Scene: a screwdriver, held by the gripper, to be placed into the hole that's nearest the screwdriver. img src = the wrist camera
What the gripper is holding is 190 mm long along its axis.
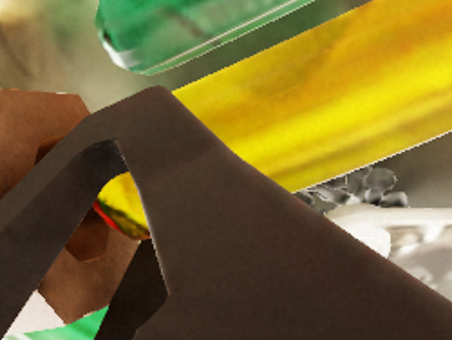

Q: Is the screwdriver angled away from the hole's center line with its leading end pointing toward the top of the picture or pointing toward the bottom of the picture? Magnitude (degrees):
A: 0°
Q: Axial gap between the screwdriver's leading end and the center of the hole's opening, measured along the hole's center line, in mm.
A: 2 mm
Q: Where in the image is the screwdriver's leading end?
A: (104, 189)
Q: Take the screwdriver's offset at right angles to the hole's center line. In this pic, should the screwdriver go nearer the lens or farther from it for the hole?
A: Nearer
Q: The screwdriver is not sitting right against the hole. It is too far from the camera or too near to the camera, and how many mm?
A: Too far from the camera, by 6 mm.
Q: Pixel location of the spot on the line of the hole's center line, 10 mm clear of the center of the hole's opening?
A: (124, 179)
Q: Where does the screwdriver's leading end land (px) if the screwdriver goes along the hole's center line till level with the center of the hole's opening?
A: (94, 193)
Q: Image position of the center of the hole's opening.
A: (73, 197)
